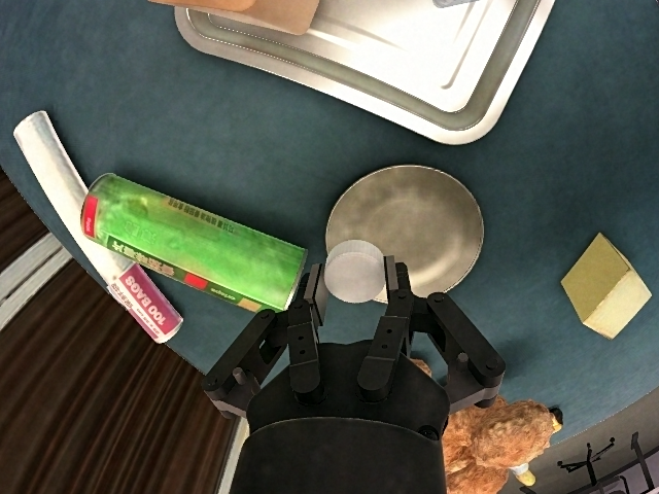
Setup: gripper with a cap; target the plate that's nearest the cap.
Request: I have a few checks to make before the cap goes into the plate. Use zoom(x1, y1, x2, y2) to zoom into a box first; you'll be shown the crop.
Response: zoom(110, 40, 520, 450)
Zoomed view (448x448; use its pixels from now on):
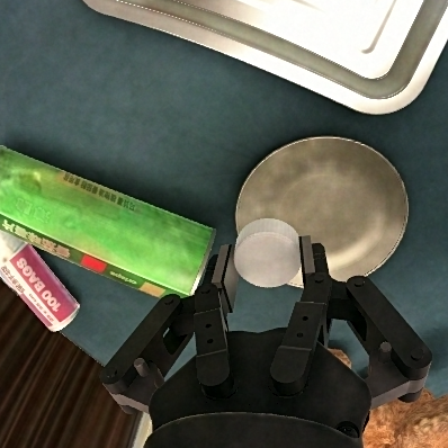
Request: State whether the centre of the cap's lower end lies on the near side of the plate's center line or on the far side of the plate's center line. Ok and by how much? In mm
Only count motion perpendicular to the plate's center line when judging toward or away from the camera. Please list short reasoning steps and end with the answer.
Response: Leading end at (268, 246), plate at (323, 222)
Gap along the axis ≈ 51.4 mm
Pushed straight in, it lands at (270, 206)
Its miss has a component of 20.1 px to the near side
Scale that way ≈ 1.18 px/mm
Offset = 20.1 / 1.18 = 17.0 mm
=> Near side, 17.0 mm
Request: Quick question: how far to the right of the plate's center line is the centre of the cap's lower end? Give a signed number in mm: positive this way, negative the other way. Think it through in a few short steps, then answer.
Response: Leading end at (268, 246), plate at (323, 222)
Gap along the axis ≈ 51.4 mm
Pushed straight in, it lands at (270, 206)
Its miss has a component of 51.5 px left
Scale that way ≈ 1.35 px/mm
Offset = 51.5 / 1.35 = 38.1 mm
=> -38.1
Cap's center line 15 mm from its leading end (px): (267, 260)
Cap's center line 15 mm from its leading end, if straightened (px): (267, 261)
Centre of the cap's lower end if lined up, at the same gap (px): (331, 264)
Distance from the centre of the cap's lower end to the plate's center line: 41.8 mm
